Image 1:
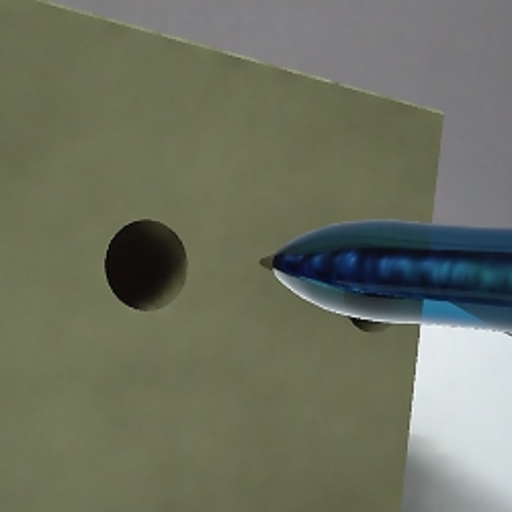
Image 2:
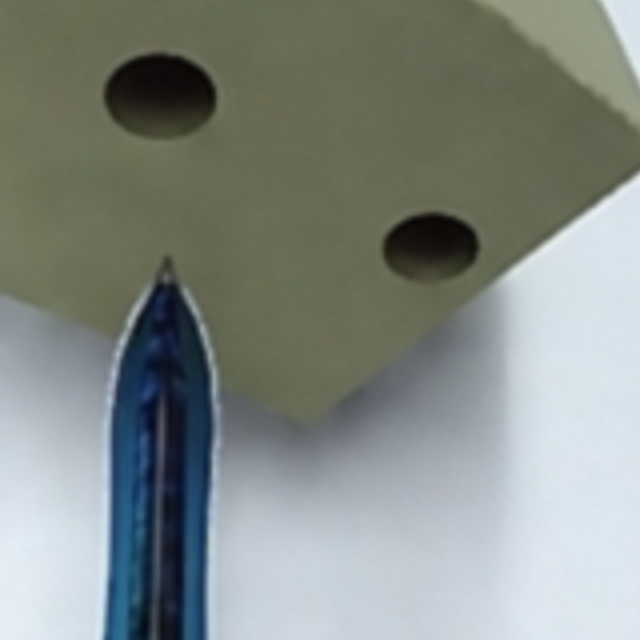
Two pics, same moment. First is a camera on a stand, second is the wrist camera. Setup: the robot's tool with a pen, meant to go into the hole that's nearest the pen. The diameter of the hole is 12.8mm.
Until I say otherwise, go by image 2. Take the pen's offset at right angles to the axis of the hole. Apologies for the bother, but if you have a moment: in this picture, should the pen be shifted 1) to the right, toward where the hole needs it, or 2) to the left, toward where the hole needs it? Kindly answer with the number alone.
2
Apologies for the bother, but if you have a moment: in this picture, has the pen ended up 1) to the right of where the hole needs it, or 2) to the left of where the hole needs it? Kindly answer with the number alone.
1
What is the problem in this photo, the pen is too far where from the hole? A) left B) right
B
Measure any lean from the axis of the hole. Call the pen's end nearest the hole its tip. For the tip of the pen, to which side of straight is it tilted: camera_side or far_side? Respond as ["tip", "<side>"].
["tip", "camera_side"]
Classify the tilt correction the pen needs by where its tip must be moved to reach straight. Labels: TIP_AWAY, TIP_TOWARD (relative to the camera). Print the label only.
TIP_AWAY
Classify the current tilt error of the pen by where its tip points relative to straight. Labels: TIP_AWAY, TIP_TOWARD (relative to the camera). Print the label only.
TIP_TOWARD
